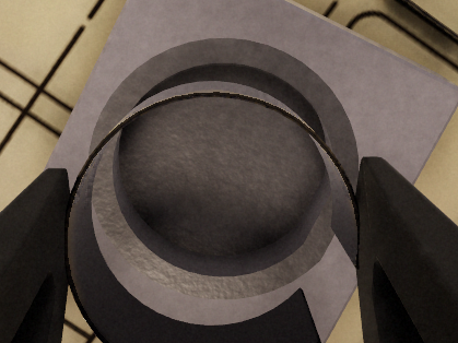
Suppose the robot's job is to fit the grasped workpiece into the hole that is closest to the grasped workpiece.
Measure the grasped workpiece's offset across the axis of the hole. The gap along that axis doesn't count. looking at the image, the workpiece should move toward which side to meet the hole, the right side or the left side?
the right side
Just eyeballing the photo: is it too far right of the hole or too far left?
It's too far left.
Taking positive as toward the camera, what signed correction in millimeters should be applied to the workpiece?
-3 mm
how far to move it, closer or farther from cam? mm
farther, 3 mm
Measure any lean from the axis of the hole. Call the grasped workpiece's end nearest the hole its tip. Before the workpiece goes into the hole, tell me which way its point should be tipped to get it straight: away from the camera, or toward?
Toward
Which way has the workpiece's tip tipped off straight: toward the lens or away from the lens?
Away from the lens, by 7°.
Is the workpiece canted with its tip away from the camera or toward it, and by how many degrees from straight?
Tip away from the camera, 7°
